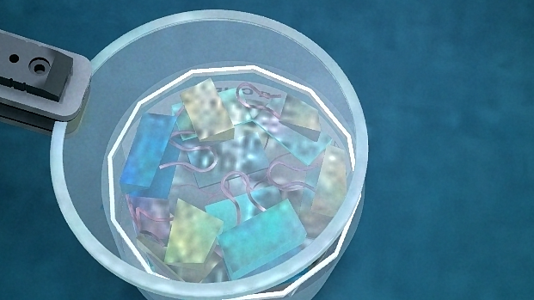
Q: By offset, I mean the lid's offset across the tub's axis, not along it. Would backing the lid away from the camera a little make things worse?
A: No
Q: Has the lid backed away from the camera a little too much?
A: No
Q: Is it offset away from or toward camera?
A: Toward
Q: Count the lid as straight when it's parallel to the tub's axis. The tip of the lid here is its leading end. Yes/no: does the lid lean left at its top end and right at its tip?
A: yes
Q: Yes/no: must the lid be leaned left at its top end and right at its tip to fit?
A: no
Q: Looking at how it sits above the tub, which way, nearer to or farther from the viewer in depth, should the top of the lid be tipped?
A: Toward the viewer
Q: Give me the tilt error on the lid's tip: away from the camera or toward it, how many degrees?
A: Toward the camera, 2°
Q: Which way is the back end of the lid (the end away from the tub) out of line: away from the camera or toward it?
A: Away from the camera
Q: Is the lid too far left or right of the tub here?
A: left
